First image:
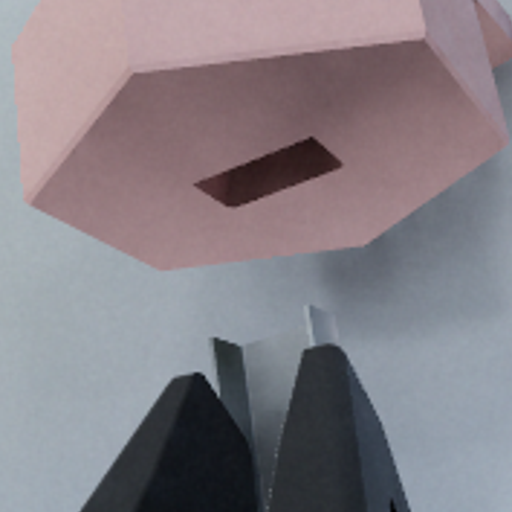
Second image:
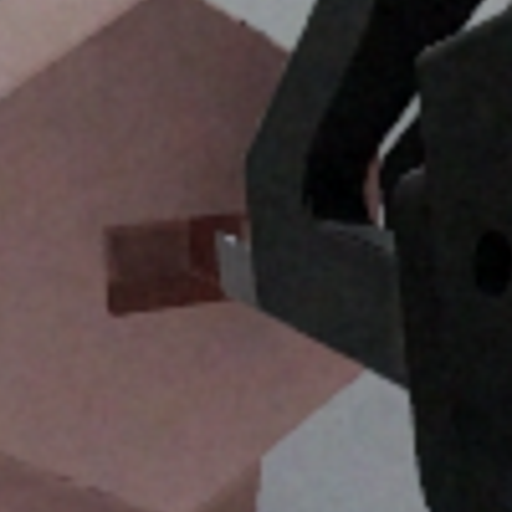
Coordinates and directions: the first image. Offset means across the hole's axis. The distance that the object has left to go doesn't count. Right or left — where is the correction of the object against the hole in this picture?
Right
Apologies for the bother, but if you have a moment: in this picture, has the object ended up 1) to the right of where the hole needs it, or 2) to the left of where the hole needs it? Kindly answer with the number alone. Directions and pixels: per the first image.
2
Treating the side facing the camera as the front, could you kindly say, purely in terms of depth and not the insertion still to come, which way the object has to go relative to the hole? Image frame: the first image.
Toward the back
